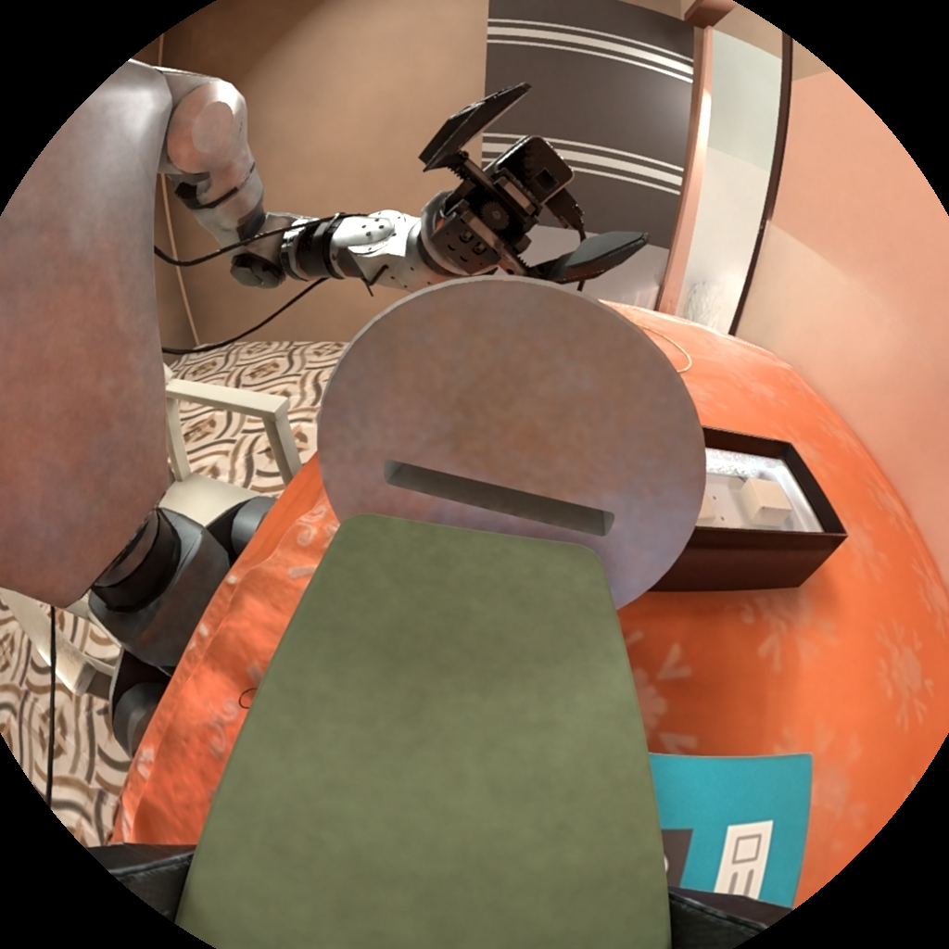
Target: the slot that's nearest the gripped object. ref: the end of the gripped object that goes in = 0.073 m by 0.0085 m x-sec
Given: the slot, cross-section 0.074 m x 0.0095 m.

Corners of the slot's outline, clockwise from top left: (384, 458), (617, 513), (607, 537), (384, 483)

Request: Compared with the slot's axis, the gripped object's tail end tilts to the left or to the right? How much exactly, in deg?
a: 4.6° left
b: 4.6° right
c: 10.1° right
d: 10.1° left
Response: c

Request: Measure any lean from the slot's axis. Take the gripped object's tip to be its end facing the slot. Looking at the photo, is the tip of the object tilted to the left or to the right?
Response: To the left.
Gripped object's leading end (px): (472, 538)

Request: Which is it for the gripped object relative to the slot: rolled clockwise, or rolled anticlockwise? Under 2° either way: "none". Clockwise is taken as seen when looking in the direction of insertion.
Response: none

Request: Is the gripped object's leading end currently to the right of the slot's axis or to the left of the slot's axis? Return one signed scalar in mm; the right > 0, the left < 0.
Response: -1.9

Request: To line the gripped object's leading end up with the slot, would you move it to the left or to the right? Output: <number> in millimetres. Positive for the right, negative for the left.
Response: 1.9
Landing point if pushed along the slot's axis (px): (484, 510)

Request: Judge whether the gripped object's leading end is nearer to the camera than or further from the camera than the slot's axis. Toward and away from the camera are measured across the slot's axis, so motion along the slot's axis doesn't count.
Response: Further

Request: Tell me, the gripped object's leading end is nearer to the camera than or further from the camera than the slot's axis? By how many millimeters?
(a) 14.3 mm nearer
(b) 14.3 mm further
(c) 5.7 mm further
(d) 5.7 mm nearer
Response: c
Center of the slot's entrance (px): (495, 498)
